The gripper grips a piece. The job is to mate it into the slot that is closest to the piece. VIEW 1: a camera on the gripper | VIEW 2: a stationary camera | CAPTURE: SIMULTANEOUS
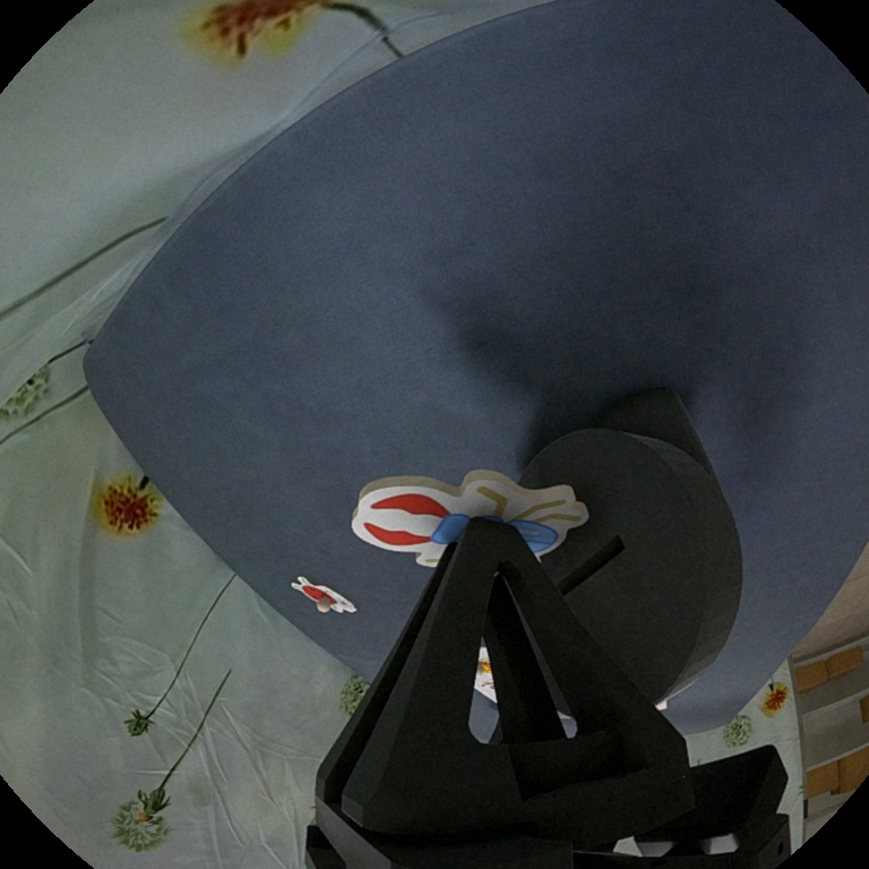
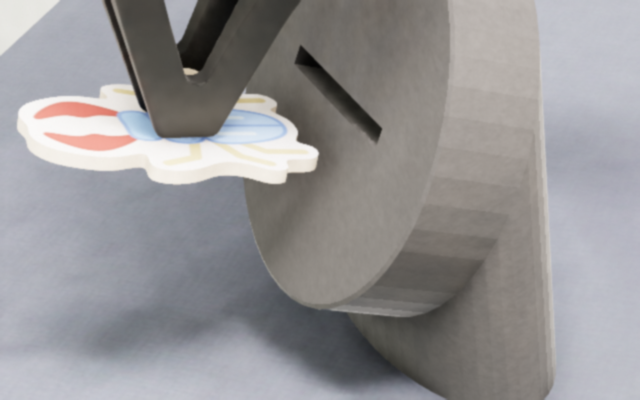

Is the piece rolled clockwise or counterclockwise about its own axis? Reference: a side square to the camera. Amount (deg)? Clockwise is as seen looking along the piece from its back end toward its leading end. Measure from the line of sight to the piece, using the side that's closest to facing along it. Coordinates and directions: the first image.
35.5° counterclockwise
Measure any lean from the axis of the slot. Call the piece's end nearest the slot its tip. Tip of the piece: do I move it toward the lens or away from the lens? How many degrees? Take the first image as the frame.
Away from the lens, 3.5°
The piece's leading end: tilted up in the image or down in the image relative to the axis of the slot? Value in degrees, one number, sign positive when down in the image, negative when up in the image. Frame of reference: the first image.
7.9
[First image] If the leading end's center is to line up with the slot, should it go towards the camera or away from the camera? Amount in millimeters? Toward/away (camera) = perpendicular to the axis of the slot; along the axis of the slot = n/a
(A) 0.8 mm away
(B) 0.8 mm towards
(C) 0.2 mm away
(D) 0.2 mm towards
B
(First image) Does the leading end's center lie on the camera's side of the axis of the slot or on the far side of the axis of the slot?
far side
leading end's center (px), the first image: (559, 540)
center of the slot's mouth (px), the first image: (573, 580)
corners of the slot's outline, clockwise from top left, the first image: (532, 602), (618, 533), (625, 548), (536, 615)
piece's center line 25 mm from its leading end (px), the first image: (493, 531)
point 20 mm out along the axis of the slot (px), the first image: (525, 586)
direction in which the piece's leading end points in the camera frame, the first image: [0.94, 0.23, 0.26]
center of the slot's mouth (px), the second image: (336, 94)
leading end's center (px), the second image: (294, 131)
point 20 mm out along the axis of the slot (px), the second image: (260, 82)
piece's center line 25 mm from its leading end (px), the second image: (196, 132)
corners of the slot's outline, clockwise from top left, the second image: (300, 44), (382, 128), (375, 149), (294, 64)
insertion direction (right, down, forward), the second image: [0.88, 0.11, 0.47]
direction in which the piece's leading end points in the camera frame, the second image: [0.91, -0.02, 0.41]
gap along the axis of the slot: 4.5 mm
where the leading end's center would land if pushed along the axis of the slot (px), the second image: (311, 134)
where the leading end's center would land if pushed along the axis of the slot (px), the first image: (569, 539)
